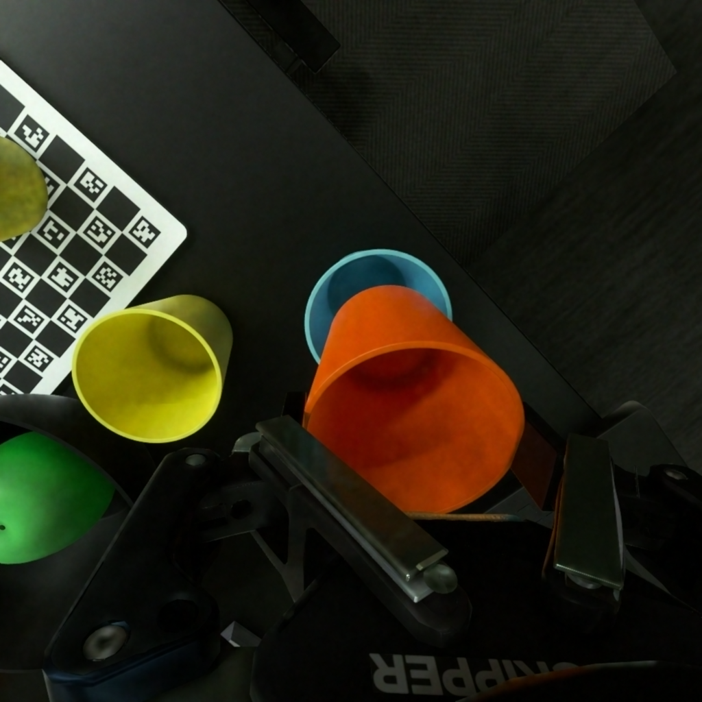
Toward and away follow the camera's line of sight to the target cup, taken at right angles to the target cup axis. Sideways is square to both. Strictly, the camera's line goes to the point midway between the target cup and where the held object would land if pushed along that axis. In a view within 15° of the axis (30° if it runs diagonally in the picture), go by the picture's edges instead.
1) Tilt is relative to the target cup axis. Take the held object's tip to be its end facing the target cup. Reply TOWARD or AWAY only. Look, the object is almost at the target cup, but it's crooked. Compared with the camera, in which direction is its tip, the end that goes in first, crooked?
TOWARD
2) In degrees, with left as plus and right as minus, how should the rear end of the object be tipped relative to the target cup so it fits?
-4°
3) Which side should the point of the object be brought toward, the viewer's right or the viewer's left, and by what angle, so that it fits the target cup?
The viewer's left, 4°
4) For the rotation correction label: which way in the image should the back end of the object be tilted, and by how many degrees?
Right, 4°
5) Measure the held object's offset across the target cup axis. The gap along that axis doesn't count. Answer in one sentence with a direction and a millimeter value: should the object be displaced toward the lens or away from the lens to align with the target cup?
It should be displaced 4.8 mm toward the lens.
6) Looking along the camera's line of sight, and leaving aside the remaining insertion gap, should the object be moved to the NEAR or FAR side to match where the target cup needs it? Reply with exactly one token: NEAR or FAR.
NEAR
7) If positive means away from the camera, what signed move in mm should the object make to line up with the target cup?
-4.8 mm
